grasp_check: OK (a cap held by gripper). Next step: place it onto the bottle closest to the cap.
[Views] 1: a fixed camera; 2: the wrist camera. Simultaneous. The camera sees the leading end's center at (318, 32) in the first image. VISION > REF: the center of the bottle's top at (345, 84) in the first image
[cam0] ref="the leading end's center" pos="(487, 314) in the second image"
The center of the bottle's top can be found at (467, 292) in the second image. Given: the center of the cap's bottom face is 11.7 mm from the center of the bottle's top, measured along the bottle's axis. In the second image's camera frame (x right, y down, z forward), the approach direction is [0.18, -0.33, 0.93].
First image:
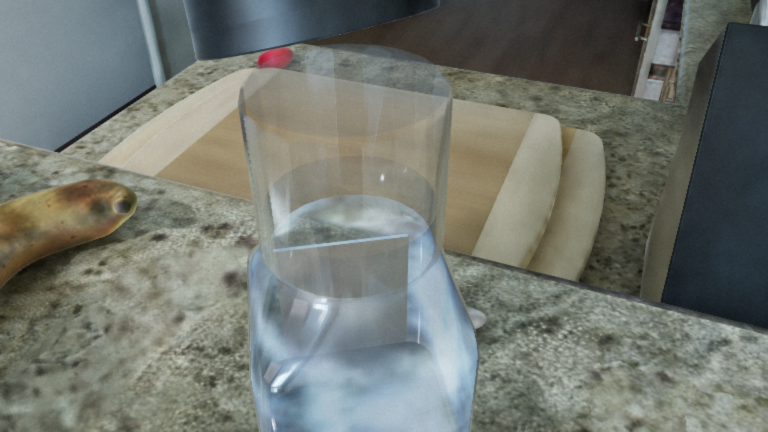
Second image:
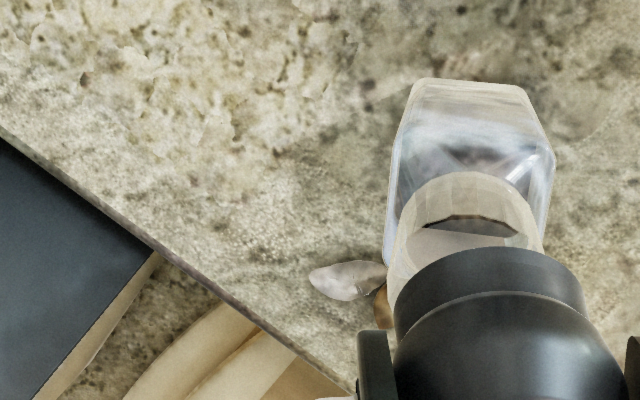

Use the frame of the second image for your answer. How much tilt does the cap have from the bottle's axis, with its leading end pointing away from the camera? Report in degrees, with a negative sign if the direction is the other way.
-20
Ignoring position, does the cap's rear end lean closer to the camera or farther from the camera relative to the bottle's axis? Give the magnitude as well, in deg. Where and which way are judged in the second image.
farther, 20°
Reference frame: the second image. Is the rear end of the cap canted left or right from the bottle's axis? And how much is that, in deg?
right, 5°
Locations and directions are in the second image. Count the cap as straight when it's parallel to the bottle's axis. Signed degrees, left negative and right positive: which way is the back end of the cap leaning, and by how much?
+5°
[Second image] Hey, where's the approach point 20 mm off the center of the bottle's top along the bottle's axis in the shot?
(468, 329)
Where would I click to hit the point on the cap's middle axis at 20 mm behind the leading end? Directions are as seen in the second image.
(499, 379)
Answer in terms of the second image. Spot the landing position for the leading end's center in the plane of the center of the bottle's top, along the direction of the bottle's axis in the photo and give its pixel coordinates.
(485, 293)
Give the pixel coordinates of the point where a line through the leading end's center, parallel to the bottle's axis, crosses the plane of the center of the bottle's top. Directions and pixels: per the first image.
(322, 87)
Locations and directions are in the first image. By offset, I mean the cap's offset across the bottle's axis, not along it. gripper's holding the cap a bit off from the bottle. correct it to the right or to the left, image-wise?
to the right
